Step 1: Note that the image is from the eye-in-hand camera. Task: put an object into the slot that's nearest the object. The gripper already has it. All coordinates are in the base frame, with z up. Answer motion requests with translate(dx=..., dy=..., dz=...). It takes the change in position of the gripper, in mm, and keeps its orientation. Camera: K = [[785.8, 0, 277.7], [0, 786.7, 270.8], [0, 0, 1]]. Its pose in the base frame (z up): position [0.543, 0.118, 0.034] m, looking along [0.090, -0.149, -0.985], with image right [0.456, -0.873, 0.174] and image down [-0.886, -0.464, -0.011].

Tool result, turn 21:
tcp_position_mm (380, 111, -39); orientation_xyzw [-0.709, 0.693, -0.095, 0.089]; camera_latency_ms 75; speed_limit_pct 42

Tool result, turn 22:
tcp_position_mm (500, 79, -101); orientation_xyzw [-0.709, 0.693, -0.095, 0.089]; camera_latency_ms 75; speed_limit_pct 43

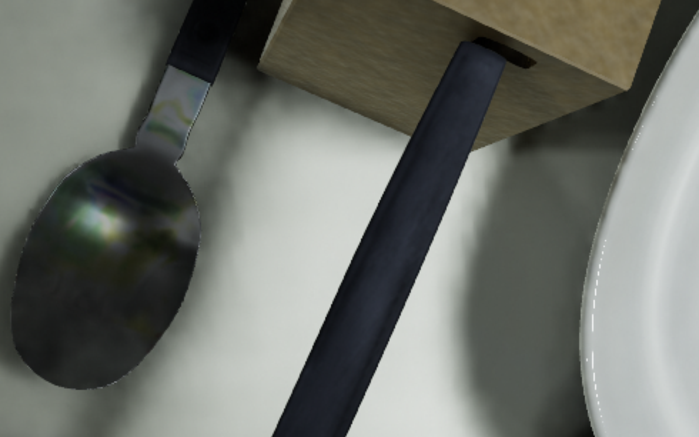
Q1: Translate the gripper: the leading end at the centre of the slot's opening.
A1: translate(dx=1, dy=-3, dz=1)

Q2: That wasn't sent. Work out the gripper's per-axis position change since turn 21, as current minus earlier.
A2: (120, -32, -62)
